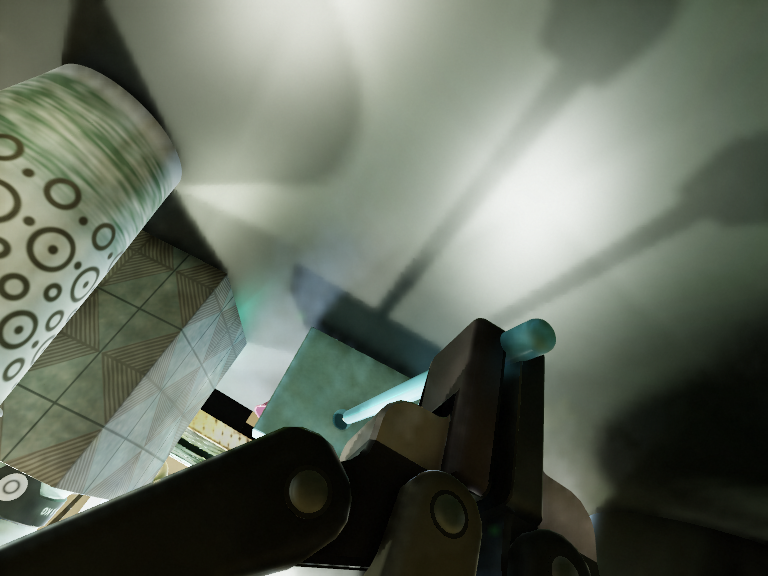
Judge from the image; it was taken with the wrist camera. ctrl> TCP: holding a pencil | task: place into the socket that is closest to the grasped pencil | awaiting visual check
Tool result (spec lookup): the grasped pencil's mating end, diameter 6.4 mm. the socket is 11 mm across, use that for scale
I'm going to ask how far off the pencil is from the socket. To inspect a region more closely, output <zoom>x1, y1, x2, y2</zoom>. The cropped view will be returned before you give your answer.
<zoom>290, 370, 390, 470</zoom>
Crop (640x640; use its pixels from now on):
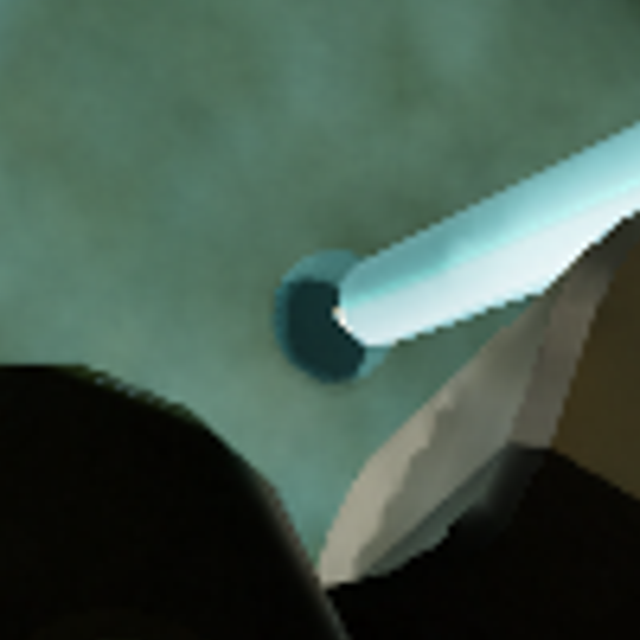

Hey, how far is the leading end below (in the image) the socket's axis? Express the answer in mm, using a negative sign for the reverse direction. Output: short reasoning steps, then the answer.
Leading end at (343, 316), socket at (335, 315)
Gap along the axis ≈ 1.1 mm
Pushed straight in, it lands at (340, 318)
Its miss has a component of 2.6 px down in the image
Scale that way ≈ 11.94 px/mm
Offset = 2.6 / 11.94 = 0.2 mm
=> 0.2

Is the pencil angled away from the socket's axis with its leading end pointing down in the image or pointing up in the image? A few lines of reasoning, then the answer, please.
Leading end at (343, 316)
50 mm back along its center line: (495, 251)
If it were straight, that would be at (486, 195)
The difference has a component of 55.2 px down in the image
At about 14.5 px/mm, that's 55.2 / 14.5 = 3.8 mm
Its tail end leans asin(3.8 / 50) = 4° that way, so its leading end points up in the image
=> up

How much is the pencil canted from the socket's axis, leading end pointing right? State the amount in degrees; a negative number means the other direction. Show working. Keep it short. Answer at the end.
Leading end at (343, 316)
50 mm back along its center line: (495, 251)
If it were straight, that would be at (486, 195)
The difference has a component of 10.0 px right
At about 13.85 px/mm, that's 10.0 / 13.85 = 0.7 mm
Its tail end leans asin(0.7 / 50) = 1° that way, so its leading end points left
=> -1
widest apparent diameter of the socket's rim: 132 px
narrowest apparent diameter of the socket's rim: 125 px
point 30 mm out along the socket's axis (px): (412, 249)
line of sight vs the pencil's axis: 13°
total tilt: 4°
